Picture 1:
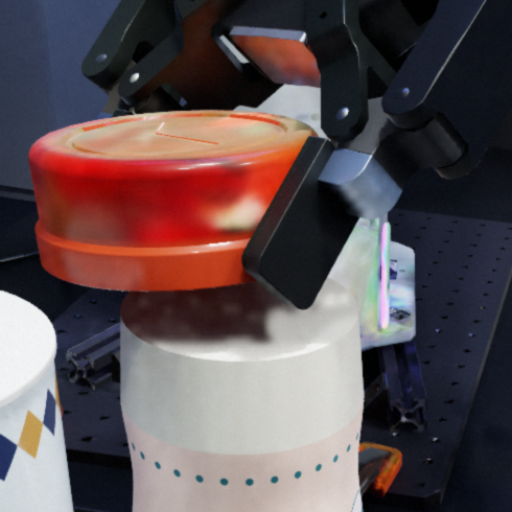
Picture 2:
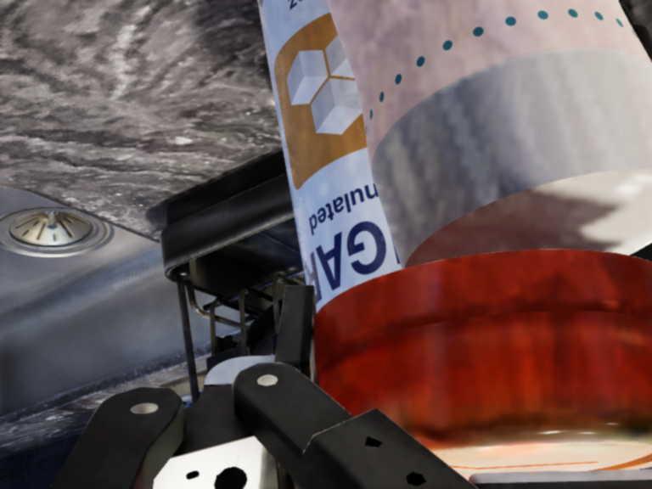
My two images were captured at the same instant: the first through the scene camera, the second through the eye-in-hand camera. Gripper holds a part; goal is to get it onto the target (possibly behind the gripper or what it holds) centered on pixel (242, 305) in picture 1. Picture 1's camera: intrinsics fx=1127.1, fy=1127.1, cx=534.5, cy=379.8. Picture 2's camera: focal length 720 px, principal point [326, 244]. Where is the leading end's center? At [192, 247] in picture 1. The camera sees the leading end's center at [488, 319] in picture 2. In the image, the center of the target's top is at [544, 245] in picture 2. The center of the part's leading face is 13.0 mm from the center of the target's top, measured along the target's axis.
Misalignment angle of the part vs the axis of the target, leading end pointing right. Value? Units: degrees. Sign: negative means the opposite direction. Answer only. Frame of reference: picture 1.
3
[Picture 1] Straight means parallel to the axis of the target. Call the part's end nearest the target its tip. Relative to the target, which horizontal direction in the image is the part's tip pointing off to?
Right
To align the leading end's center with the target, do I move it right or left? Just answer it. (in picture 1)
Right
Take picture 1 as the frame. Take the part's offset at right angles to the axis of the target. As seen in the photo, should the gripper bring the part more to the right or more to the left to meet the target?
It should bring it more to the right.
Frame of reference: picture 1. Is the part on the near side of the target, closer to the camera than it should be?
No
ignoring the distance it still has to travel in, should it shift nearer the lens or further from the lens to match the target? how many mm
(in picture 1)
nearer the lens, 10 mm
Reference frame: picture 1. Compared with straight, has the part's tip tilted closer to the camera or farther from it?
Closer to the camera.
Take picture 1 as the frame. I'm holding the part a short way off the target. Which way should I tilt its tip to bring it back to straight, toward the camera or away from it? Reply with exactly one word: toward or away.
away
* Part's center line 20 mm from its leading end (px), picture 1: [183, 173]
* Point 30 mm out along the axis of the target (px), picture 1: [238, 200]
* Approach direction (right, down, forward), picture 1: [-0.09, 0.87, 0.48]
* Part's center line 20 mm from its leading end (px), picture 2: [501, 413]
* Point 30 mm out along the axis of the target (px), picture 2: [588, 380]
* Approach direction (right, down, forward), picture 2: [-0.17, -0.90, 0.40]
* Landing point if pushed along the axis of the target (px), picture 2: [473, 263]
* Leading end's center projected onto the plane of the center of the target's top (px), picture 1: [195, 291]
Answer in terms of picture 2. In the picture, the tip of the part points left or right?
right
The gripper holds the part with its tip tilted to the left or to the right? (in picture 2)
The tip is tilted to the right.
